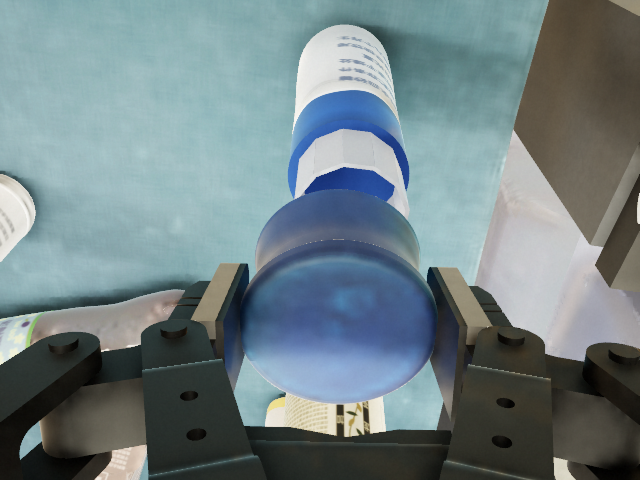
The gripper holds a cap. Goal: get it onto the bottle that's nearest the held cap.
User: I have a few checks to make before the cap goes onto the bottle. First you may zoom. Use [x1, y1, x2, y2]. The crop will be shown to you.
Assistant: [190, 160, 490, 460]
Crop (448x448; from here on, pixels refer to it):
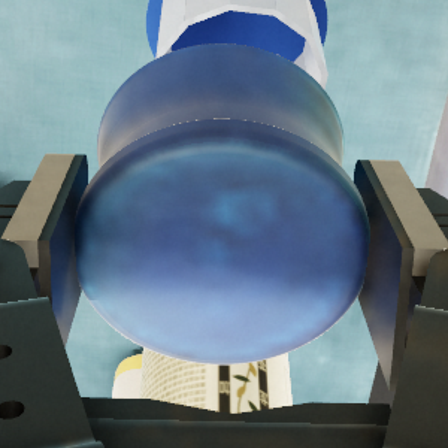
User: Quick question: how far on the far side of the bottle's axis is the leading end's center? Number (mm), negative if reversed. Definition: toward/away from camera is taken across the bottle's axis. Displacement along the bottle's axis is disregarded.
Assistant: -5
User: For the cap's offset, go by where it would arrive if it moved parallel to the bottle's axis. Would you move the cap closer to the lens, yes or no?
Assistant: No
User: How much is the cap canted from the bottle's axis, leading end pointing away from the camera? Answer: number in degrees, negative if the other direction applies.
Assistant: 1
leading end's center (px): (220, 151)
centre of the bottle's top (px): (239, 84)
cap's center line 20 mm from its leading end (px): (220, 217)
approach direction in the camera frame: [0.02, -0.54, 0.84]
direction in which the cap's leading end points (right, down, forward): [0.02, -0.53, 0.85]
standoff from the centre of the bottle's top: 34 mm
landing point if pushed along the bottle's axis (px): (219, 64)
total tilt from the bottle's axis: 1°
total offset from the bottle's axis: 7 mm
